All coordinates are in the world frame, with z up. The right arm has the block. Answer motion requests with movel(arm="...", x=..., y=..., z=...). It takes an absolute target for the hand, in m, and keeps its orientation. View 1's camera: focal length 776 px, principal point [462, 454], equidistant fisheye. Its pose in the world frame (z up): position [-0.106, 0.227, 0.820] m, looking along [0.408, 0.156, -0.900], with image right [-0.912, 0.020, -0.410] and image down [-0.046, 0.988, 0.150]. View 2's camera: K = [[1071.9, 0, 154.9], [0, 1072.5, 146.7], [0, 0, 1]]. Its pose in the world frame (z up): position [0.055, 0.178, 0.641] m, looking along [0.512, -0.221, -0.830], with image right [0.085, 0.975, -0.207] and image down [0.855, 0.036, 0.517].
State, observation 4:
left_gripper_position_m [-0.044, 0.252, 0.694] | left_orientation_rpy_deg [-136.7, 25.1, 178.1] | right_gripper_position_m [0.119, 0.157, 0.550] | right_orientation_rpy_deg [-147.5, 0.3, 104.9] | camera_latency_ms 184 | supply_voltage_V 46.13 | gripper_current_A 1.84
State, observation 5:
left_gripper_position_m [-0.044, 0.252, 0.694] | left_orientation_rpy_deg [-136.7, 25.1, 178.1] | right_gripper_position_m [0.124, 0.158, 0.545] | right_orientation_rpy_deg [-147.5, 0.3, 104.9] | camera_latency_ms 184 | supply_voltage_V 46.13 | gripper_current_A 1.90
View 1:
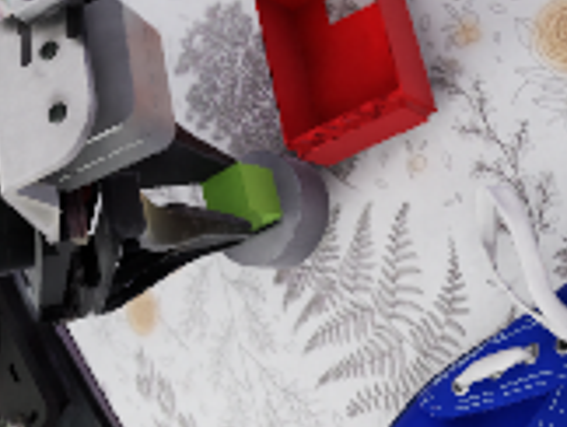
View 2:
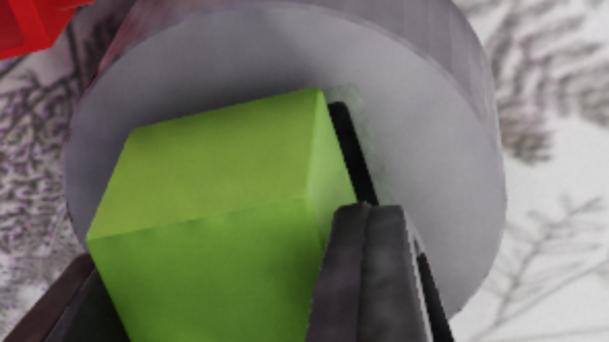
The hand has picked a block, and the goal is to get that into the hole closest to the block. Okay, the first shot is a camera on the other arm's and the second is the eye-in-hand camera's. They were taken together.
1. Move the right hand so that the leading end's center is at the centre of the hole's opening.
movel(arm="right", x=0.127, y=0.161, z=0.544)
